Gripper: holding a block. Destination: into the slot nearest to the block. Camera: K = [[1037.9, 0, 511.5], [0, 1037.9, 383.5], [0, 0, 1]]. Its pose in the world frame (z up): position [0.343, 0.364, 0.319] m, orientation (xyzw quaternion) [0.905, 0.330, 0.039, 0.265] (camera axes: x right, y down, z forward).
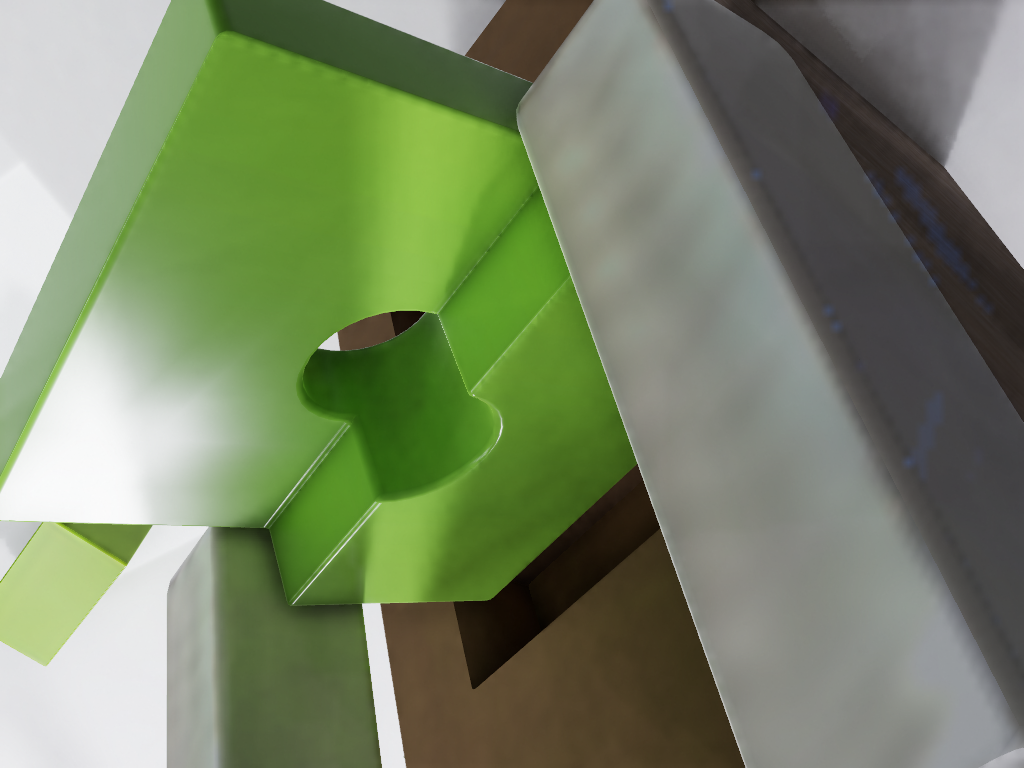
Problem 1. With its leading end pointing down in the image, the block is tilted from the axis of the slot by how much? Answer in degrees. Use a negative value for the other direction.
-11.8

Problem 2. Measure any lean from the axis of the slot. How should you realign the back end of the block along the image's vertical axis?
Tilt it up

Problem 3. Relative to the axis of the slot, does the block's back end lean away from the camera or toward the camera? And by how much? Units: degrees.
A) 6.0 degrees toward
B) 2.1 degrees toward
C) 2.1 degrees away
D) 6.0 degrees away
A

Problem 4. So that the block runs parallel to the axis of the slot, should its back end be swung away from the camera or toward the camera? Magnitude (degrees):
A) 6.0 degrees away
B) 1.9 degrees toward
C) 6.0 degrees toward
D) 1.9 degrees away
A

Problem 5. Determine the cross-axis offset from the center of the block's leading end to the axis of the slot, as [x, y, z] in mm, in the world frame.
[0.6, -11.3, 1.4]

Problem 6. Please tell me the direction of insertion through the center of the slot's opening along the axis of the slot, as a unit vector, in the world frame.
[0.92, 0.00, -0.40]

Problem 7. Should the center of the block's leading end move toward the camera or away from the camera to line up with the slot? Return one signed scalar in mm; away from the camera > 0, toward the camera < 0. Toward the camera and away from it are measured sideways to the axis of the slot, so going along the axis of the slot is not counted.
5.2

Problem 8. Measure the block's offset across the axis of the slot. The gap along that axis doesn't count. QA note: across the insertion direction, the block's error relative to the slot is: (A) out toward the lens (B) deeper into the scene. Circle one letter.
A

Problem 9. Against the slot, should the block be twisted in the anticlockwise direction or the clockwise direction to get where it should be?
anticlockwise

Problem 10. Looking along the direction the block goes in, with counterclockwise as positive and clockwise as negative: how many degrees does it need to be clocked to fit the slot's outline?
4.3°

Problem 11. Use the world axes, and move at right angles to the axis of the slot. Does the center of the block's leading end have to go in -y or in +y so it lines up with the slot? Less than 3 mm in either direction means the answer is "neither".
-y
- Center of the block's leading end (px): (600, 400)
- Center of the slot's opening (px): (600, 490)
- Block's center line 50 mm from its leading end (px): (194, 342)
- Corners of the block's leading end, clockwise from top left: (731, 158), (823, 294), (490, 602), (444, 474)
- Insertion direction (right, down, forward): [0.76, 0.33, 0.56]
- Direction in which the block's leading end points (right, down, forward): [0.76, 0.11, 0.64]
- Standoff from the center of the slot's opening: 9.8 mm
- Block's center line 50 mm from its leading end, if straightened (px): (210, 224)
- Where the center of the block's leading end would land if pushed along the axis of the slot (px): (656, 425)
